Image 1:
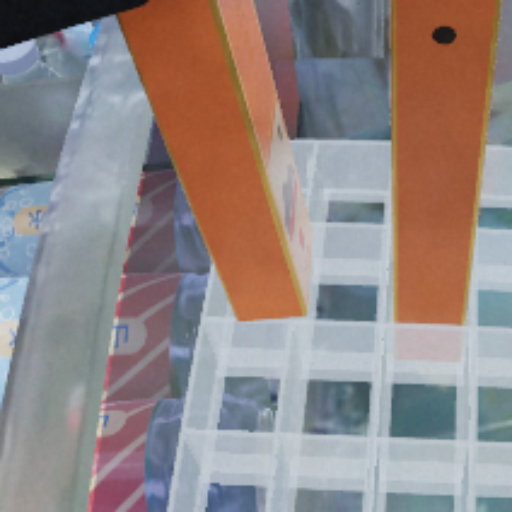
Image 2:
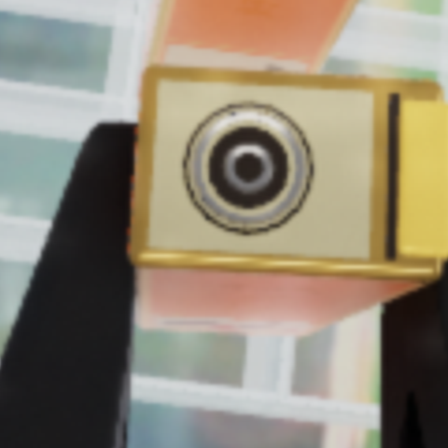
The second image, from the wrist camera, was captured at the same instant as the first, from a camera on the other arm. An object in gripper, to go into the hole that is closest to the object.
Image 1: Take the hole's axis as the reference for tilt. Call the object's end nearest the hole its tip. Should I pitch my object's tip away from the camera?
Yes.
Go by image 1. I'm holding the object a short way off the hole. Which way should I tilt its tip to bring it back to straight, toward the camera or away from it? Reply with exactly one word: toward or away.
away
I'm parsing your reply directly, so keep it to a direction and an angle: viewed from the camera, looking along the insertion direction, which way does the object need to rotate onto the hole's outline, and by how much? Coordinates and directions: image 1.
clockwise 4°
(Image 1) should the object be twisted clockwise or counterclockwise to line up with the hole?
clockwise
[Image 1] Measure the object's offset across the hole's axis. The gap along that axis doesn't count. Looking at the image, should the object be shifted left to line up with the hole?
Yes
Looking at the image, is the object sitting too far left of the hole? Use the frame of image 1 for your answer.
No
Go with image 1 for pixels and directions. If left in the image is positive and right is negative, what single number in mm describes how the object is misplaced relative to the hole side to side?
-3.0 mm
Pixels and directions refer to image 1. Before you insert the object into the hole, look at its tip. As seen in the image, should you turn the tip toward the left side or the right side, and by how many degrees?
The left side, 4 degrees
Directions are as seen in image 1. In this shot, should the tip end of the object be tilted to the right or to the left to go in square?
It should be tilted to the left.
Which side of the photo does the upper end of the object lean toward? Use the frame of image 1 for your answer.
The left.
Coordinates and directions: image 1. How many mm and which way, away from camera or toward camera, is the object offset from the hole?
3.6 mm toward the camera.
